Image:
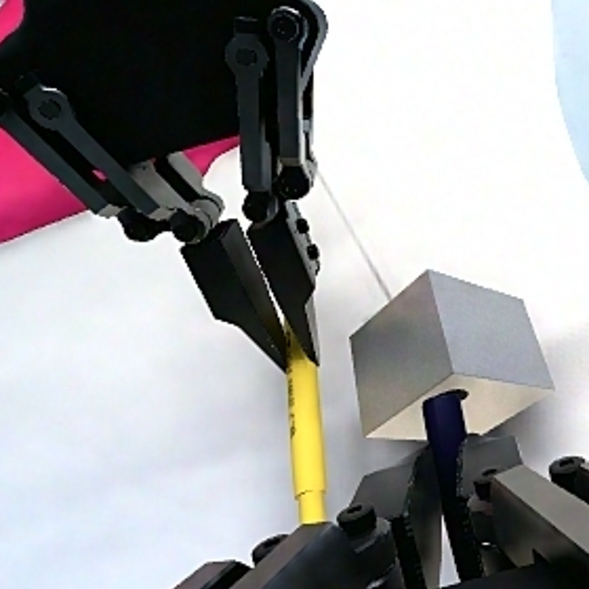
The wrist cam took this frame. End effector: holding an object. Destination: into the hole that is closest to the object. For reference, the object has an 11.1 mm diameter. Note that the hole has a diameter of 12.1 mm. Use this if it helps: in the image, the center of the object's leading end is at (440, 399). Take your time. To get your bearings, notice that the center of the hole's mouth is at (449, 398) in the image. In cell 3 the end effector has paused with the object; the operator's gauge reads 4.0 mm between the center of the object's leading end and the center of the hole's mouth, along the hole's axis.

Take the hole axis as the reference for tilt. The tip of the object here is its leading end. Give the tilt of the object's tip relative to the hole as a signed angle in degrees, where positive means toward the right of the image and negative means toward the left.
+3°
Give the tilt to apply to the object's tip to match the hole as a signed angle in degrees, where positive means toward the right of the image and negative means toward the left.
-3°
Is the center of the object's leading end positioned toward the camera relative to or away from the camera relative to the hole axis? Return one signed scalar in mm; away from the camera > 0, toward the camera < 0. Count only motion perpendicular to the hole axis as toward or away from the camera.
-11.4
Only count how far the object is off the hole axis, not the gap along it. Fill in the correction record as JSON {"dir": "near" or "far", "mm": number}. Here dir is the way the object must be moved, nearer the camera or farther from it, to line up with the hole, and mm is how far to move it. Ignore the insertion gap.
{"dir": "far", "mm": 11.4}
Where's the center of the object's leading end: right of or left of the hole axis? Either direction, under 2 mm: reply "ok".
Left
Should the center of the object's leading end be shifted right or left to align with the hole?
Right
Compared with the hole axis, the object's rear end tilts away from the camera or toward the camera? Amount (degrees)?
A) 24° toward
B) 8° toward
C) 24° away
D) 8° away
D
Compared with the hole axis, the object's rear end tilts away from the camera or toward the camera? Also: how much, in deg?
Away, 8°
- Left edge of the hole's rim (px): (430, 403)
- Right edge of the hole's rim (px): (468, 393)
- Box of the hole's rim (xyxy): [429, 389, 468, 407]
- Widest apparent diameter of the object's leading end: 39 px
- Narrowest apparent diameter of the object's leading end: 10 px
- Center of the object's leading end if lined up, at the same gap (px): (452, 410)
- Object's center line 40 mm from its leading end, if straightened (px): (476, 555)
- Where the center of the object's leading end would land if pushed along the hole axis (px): (437, 386)
